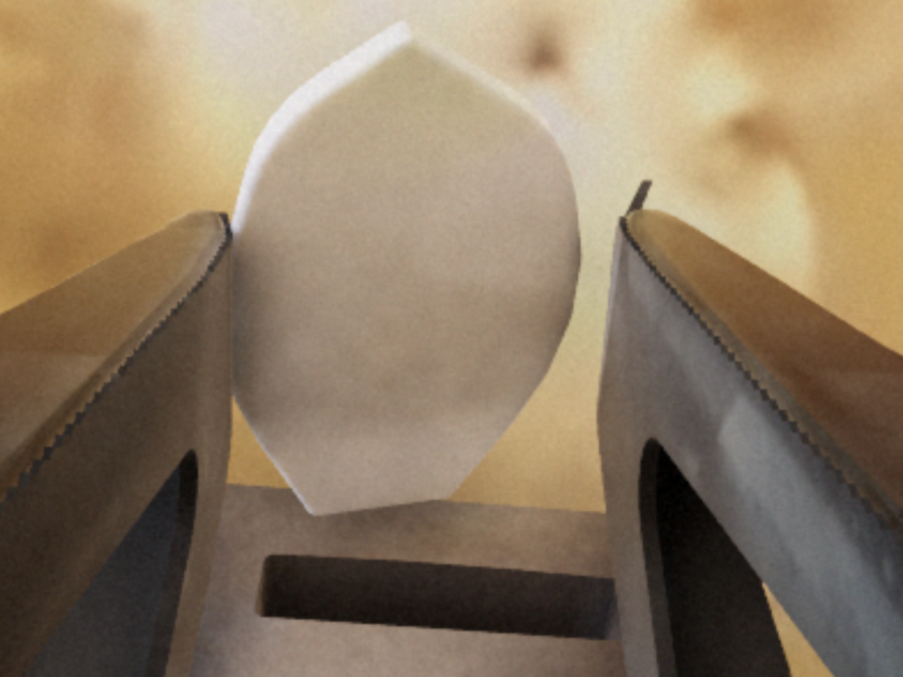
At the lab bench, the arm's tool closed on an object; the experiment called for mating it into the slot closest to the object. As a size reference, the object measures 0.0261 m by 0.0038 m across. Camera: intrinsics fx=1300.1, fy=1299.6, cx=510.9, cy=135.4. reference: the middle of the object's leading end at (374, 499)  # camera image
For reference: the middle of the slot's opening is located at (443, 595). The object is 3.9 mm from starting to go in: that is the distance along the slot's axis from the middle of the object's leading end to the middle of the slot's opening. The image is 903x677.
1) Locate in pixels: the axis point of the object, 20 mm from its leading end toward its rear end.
(397, 295)
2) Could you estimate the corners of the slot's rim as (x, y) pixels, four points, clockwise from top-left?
(264, 550), (619, 576), (628, 641), (252, 616)
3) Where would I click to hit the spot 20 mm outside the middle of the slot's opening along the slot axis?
(474, 397)
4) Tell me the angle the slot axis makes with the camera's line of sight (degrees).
42
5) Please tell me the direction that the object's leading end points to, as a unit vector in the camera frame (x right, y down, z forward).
[-0.13, 0.88, 0.46]
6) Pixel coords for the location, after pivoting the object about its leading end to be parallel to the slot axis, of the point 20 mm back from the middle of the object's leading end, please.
(398, 298)
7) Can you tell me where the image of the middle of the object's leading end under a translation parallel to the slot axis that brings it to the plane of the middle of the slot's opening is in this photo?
(370, 534)
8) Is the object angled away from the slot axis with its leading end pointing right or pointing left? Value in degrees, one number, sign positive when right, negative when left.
0
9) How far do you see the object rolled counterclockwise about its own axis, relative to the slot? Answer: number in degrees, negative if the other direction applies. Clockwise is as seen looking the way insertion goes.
10
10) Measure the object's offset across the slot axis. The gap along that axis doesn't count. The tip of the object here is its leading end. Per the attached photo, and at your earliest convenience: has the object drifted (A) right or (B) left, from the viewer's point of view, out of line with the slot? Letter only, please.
B
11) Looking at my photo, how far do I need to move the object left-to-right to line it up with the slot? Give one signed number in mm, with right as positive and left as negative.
+6.5 mm
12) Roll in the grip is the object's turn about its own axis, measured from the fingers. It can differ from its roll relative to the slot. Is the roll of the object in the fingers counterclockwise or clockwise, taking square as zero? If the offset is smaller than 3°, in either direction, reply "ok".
Counterclockwise
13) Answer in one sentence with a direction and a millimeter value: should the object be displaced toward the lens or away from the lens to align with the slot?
It should be displaced 5.3 mm toward the lens.
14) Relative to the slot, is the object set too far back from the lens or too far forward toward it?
Too far back from the lens, 5.3 mm.
